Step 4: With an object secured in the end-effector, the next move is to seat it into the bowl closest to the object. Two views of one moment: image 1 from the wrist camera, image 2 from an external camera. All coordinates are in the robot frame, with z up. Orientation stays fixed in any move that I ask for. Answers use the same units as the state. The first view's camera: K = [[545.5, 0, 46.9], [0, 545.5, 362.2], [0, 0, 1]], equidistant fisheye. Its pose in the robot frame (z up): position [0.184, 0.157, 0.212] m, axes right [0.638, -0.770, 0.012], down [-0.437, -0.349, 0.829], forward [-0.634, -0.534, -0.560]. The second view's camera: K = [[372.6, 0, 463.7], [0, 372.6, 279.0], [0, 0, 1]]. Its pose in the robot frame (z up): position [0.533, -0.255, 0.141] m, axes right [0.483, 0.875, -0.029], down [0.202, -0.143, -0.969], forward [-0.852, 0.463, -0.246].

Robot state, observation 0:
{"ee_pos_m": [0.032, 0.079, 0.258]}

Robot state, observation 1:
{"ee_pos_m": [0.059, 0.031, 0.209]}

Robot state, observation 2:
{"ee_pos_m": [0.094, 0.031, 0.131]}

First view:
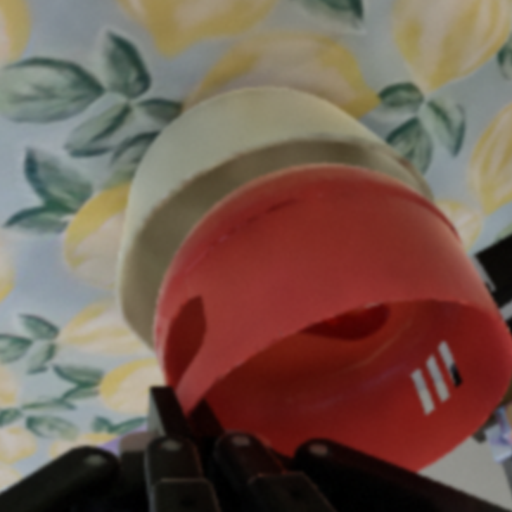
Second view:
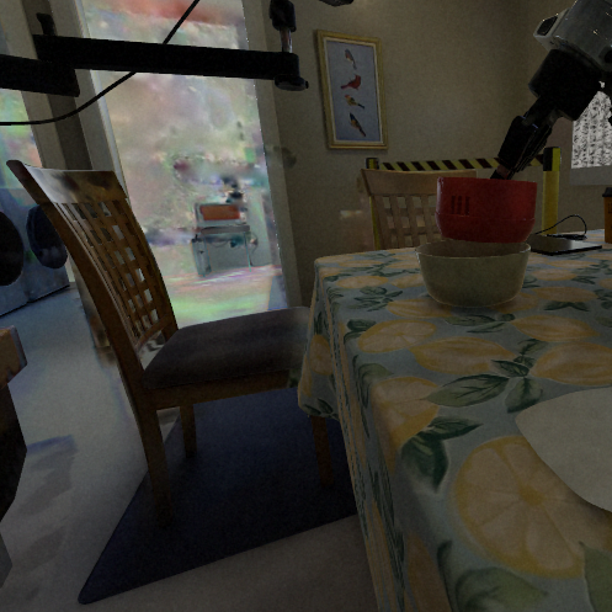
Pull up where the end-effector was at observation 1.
[0.059, 0.031, 0.209]
